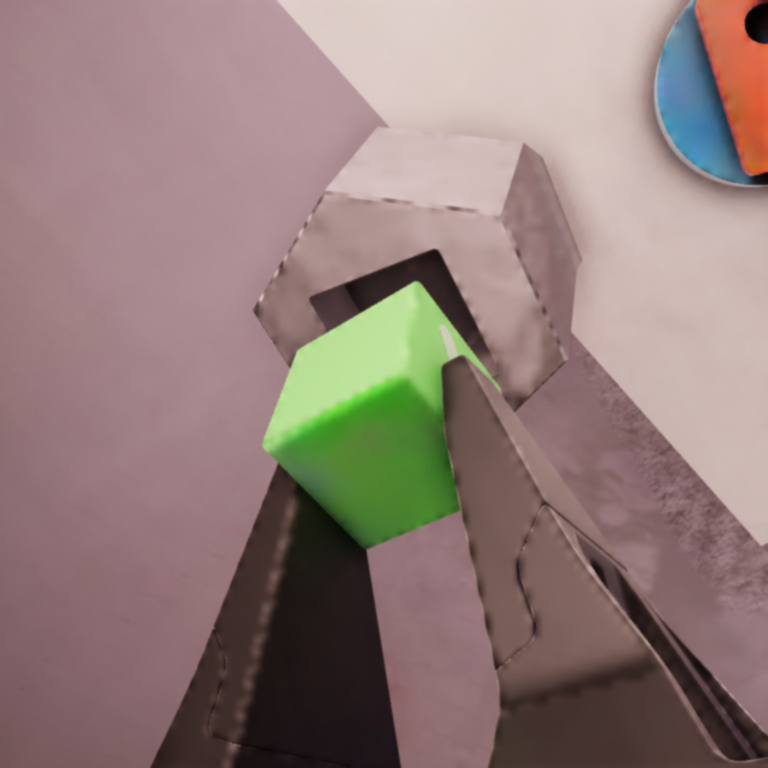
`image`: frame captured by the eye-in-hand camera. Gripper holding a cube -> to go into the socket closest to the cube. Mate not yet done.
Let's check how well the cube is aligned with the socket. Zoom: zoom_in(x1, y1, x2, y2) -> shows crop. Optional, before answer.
zoom_in(220, 90, 620, 490)
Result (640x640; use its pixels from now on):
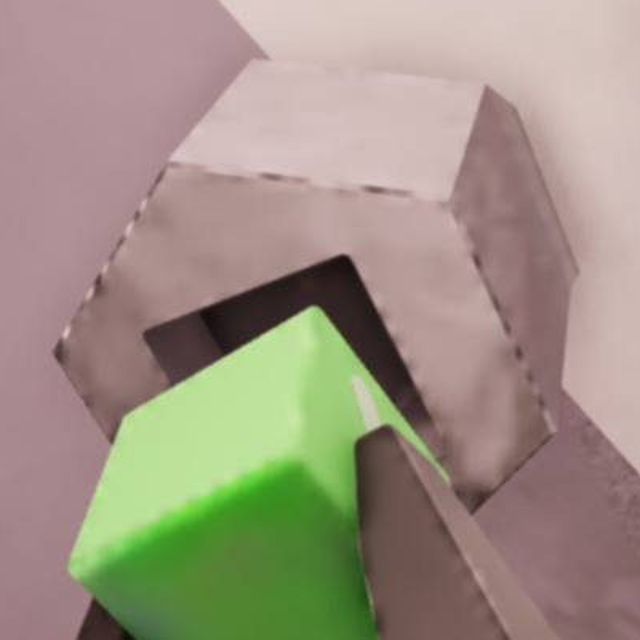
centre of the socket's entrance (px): (294, 393)
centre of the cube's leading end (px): (287, 447)
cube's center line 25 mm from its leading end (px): (260, 594)
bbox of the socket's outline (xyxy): [139, 251, 449, 512]
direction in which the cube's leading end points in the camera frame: [0.12, -0.58, 0.80]
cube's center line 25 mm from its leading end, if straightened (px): (228, 588)
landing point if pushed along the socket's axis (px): (317, 373)

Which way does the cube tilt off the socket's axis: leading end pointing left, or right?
left

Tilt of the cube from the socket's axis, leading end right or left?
left

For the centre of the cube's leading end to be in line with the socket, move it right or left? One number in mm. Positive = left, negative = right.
+2

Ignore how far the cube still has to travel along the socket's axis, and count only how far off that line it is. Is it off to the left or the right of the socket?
right

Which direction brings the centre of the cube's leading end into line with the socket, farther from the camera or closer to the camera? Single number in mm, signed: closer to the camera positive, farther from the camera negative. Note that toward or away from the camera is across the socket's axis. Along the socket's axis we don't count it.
-4

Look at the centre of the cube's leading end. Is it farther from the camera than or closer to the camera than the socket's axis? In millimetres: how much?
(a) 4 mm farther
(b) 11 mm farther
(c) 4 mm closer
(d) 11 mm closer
c

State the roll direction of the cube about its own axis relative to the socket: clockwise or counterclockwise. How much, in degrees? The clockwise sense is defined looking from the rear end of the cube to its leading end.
counterclockwise, 8°
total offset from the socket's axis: 4 mm
